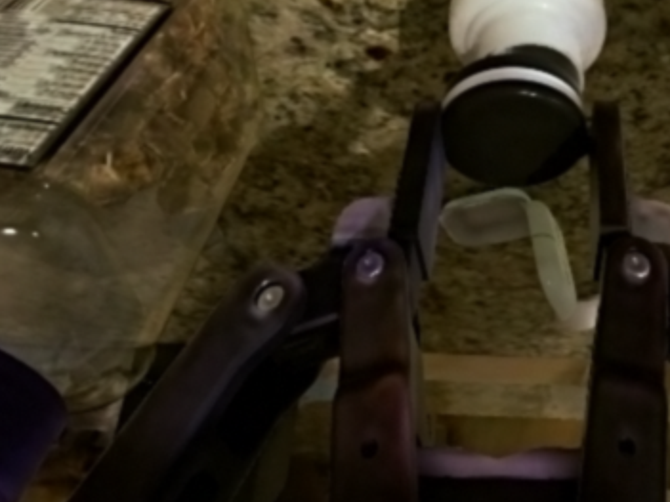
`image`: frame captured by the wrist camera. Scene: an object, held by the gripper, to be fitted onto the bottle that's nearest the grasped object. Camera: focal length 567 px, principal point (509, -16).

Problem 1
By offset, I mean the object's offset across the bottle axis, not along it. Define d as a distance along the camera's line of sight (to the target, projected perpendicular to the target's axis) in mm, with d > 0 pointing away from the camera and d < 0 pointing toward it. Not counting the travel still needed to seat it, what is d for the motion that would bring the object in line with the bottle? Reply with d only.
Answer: -5.2

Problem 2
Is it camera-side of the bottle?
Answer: No.

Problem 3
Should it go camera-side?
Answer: Yes.

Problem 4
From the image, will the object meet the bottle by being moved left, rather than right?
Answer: No

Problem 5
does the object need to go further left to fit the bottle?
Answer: no

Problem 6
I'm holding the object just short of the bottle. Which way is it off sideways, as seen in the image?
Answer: Left.
